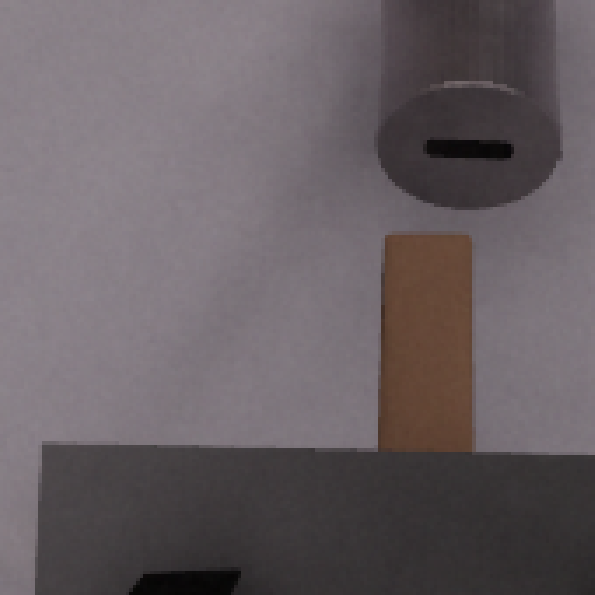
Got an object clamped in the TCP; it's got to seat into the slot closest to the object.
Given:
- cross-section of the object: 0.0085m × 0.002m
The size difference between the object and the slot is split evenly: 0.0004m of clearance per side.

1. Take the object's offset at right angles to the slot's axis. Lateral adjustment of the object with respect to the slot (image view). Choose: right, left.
Right

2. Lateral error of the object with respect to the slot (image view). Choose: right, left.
Left

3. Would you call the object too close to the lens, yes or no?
Yes

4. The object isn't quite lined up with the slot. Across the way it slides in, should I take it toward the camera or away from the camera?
away
